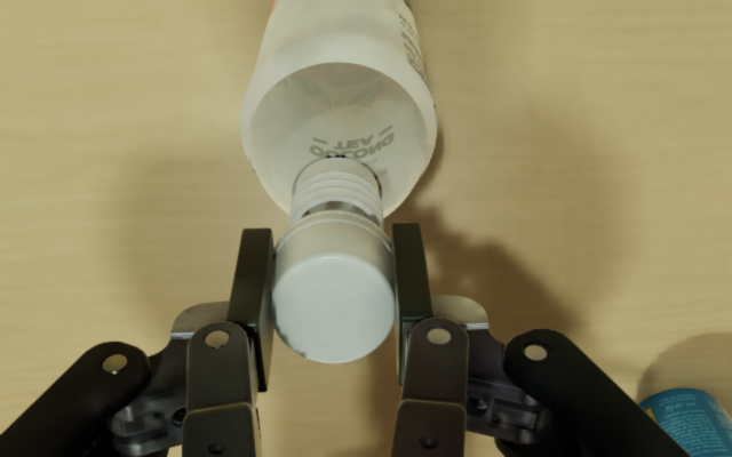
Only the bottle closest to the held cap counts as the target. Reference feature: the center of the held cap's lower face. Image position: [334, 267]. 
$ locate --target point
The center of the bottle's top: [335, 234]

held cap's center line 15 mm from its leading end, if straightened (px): [333, 305]
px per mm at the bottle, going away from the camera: 3.0
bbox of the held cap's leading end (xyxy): [271, 209, 397, 323]
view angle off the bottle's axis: 35 deg
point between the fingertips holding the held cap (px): [334, 255]
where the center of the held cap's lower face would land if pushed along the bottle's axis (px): [335, 234]
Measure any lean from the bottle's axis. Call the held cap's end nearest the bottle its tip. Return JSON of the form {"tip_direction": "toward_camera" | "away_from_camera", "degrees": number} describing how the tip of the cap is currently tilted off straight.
{"tip_direction": "away_from_camera", "degrees": 11}
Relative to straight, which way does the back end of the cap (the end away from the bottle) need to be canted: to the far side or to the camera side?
Far side
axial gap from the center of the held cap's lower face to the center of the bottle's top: 15.2 mm
